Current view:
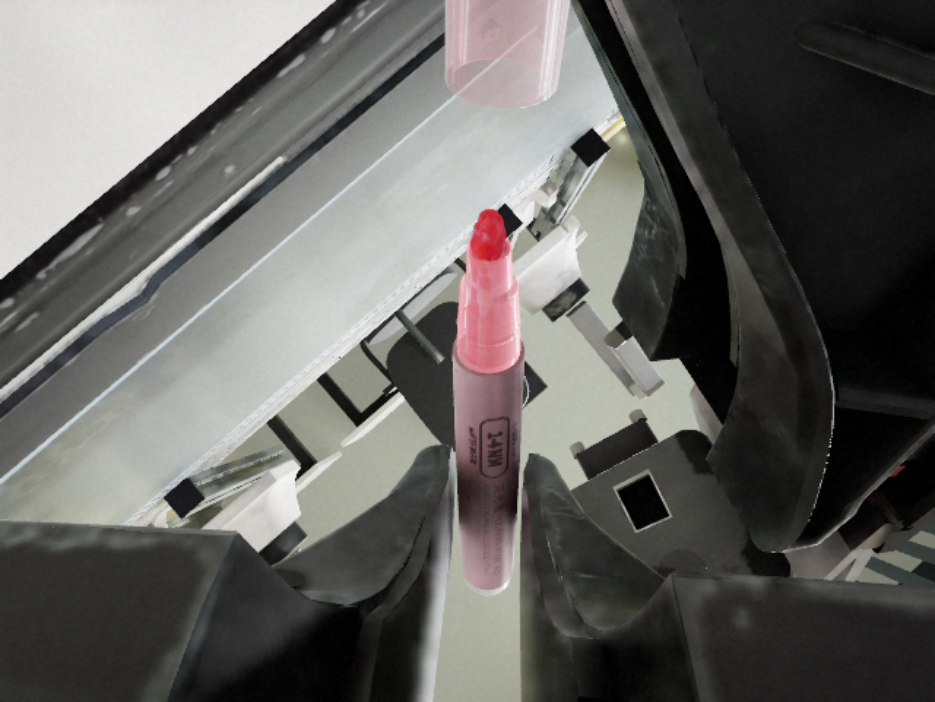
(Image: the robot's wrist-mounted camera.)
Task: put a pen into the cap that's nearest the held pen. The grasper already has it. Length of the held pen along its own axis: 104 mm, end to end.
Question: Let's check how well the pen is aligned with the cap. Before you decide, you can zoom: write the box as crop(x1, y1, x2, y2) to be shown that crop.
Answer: crop(310, 10, 710, 410)
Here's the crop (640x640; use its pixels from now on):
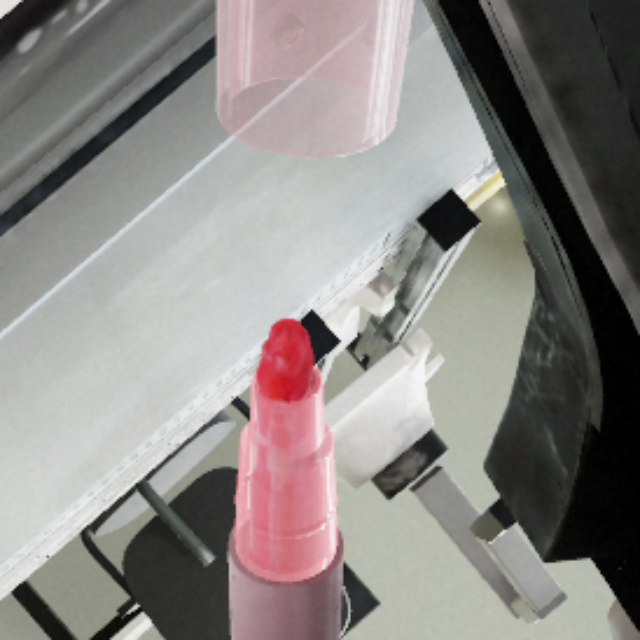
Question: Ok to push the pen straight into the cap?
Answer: Not yet. Swing the pen's rear end 3 deg left, pivoting on its leading end. Then push it straight in.
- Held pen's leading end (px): (288, 321)
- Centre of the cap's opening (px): (306, 113)
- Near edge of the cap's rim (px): (303, 152)
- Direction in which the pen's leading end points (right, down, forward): [-0.02, -0.68, -0.74]
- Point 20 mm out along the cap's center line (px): (288, 345)
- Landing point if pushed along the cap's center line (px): (304, 124)
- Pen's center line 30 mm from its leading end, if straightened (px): (269, 571)
